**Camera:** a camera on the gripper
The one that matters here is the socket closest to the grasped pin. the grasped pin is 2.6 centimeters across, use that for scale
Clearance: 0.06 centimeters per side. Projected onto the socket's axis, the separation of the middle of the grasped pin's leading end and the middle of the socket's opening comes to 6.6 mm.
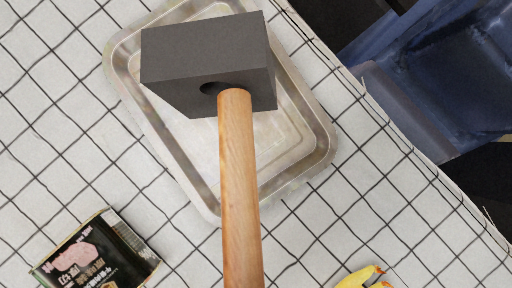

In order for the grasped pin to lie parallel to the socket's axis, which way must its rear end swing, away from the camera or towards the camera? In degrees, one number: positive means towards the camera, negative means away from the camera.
-9
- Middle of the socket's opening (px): x=217, y=88
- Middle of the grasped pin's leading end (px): x=234, y=96
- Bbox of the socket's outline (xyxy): [199, 81, 234, 95]
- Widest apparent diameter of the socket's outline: 35 px
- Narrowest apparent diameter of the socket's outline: 14 px
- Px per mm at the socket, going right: 1.3
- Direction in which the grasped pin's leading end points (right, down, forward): [-0.07, -0.93, 0.35]
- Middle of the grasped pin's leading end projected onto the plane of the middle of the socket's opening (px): x=233, y=88
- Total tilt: 9°
